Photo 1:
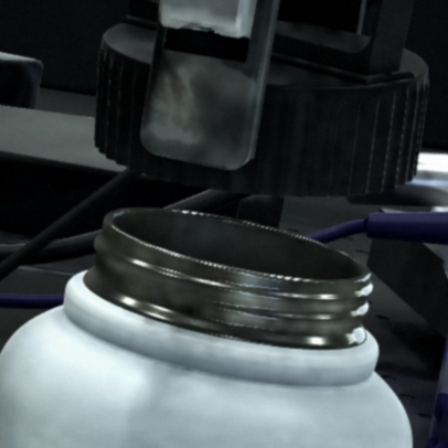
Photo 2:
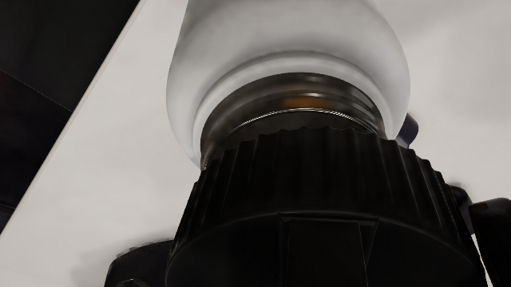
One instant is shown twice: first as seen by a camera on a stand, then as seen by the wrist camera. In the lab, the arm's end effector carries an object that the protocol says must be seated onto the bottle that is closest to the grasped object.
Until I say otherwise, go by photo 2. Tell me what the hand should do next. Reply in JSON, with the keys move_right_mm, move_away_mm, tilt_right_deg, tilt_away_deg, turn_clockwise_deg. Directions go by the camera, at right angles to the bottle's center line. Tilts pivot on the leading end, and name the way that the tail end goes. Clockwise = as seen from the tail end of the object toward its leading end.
{"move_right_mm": -3.7, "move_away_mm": 2.5, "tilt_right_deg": 7, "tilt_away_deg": 3, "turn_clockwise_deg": 0}
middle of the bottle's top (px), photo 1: [238, 243]
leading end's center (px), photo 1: [255, 157]
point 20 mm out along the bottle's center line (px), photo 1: [258, 151]
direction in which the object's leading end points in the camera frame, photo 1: [-0.09, 0.97, 0.24]
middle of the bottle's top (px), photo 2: [295, 182]
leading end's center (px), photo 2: [315, 224]
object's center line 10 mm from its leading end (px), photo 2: [316, 257]
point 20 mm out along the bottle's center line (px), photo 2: [303, 238]
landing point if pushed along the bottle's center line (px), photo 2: [307, 175]
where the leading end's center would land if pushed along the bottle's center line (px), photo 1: [238, 238]
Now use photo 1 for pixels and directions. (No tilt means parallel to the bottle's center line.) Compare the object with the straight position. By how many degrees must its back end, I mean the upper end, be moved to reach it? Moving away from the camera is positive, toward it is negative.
+4°
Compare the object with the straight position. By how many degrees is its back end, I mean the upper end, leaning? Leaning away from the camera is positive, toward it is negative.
-4°
